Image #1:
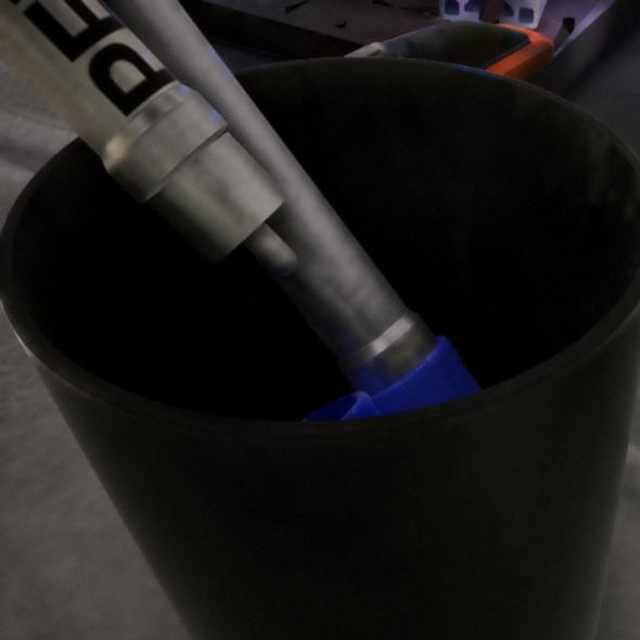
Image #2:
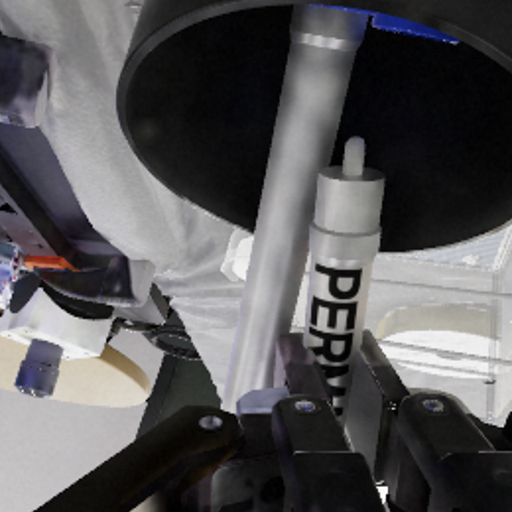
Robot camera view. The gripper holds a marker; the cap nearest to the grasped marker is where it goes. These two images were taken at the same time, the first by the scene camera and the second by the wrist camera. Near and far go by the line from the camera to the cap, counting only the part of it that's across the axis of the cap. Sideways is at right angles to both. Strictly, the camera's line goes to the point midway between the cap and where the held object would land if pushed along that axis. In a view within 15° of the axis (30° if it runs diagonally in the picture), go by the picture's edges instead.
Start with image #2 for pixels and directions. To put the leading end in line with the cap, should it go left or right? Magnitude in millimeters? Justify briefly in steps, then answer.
Leading end at (356, 136), cap at (414, 35)
Gap along the axis ≈ 20.3 mm
Pushed straight in, it lands at (387, 27)
Its miss has a component of 28.0 px left
Scale that way ≈ 5.16 px/mm
Offset = 28.0 / 5.16 = 5.4 mm
Final answer: 5.4 mm right

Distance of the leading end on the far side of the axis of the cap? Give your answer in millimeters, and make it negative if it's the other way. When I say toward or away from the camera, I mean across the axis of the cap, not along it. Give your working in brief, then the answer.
Image #2: leading end at (356, 136), cap at (414, 35)
Image #1: leading end at (292, 272), cap at (314, 425)
Let g be the gap along the axis, d the offset away from image #2's camera, and s the offset to the right in image #2
s ≈ -5.4 mm
In image #2 it looks 20.0 mm out along the axis: 1.0 g + 0.03 d = 20.0
In image #1 it looks 9.9 mm across the axis (right is positive): -0.53 d - 0.85 s = 9.9
Solving: g = 20.3 mm, d = -10.0 mm
Final answer: -10.0

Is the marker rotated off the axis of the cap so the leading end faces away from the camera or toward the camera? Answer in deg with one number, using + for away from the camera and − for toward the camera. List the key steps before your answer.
If it were straight, the marker would be seen about 96° from end-on
It's seen about 100° from end-on
Its rear end leans 100 - 96 = 4° away from the camera, so its leading end points toward the camera
Final answer: -4

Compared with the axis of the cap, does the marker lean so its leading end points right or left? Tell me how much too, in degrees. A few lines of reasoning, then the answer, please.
Leading end at (356, 136)
50 mm back along its center line: (330, 351)
If it were straight, that would be at (295, 351)
The difference has a component of 34.0 px right
At about 4.26 px/mm, that's 34.0 / 4.26 = 8.0 mm
Its rear end leans asin(8.0 / 50) = 9° that way, so its leading end points left
Final answer: 9 deg left

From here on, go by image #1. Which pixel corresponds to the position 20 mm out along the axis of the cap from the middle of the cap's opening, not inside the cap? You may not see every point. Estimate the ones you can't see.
(230, 312)

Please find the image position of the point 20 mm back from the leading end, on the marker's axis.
(177, 157)

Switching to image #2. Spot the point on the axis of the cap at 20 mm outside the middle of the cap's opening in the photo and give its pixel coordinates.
(384, 135)

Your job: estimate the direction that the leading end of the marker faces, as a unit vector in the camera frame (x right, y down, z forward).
[0.01, -0.88, -0.48]

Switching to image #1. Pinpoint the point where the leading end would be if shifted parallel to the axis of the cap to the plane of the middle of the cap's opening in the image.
(376, 392)

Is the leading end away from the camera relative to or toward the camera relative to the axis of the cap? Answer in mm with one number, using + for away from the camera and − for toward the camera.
-5.3

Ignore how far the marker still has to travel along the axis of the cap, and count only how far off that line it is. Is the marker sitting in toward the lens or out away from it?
in

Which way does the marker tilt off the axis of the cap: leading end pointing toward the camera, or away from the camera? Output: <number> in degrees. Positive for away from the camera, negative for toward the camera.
+1

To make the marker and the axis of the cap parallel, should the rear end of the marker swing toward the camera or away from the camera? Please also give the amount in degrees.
1 deg away
